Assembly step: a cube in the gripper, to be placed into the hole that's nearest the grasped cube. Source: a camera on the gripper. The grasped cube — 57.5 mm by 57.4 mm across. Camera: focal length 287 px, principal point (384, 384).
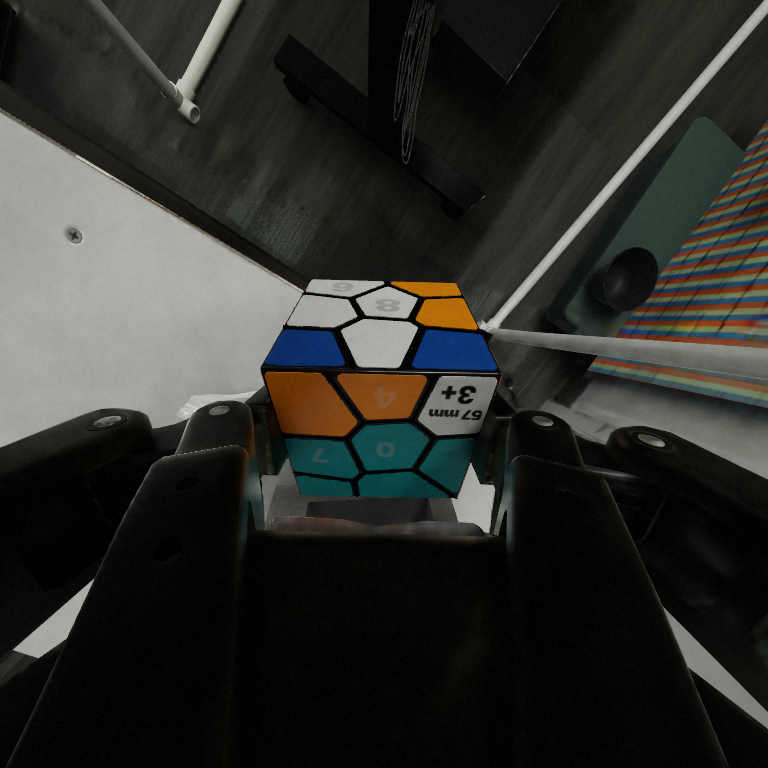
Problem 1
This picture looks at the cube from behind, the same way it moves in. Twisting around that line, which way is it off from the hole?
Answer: Clockwise.
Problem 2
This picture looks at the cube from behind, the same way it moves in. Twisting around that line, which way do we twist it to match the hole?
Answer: Counterclockwise.
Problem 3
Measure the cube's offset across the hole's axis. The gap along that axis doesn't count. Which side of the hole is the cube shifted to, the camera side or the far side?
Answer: The far side, 29 mm.
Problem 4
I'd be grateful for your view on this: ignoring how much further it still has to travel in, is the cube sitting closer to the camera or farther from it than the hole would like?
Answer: farther
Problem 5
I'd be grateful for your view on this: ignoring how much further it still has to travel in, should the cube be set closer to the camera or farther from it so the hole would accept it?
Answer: closer
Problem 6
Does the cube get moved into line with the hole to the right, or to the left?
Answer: left
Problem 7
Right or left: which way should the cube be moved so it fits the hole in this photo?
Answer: left
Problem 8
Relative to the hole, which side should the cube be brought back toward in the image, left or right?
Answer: Left
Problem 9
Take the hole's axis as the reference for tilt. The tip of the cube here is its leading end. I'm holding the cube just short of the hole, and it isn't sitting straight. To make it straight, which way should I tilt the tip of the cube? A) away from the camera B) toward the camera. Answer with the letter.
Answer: B
